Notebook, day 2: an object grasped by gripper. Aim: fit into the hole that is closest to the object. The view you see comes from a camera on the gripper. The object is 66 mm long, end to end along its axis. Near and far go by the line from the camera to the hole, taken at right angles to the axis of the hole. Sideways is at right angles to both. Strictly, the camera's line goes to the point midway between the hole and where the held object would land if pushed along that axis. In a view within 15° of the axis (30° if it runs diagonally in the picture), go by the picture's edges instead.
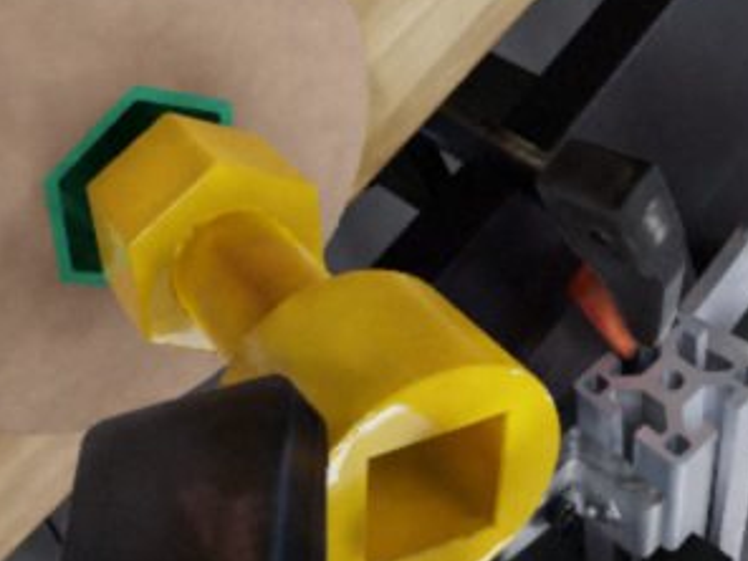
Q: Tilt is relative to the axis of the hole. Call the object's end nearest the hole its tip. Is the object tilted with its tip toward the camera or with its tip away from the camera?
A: It's tilted 14° with its tip away from the camera.

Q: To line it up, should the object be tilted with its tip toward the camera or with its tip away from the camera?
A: Tilt it 14° with its tip toward the camera.

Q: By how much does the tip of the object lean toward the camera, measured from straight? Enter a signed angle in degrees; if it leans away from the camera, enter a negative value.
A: -14°

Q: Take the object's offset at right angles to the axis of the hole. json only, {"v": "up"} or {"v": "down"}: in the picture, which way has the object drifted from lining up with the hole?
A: {"v": "up"}
